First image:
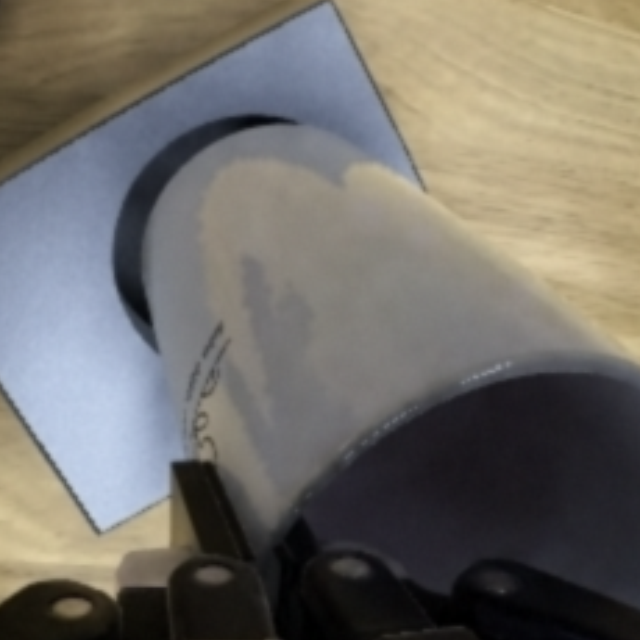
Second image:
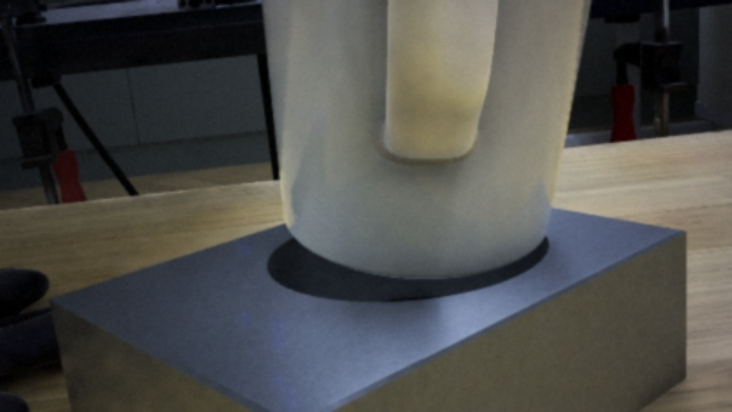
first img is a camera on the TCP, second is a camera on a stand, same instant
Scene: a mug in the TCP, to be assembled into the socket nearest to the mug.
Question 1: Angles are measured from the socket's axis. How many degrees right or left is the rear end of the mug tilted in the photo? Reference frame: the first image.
4° right.
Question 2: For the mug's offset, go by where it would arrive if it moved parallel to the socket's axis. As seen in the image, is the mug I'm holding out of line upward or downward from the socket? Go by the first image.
upward
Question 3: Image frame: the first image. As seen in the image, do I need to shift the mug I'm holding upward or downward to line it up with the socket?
downward
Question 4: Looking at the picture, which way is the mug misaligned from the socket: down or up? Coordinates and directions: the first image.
Up
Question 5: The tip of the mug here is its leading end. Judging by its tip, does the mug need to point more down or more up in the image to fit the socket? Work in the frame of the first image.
down
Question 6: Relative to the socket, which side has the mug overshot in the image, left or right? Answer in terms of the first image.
Right
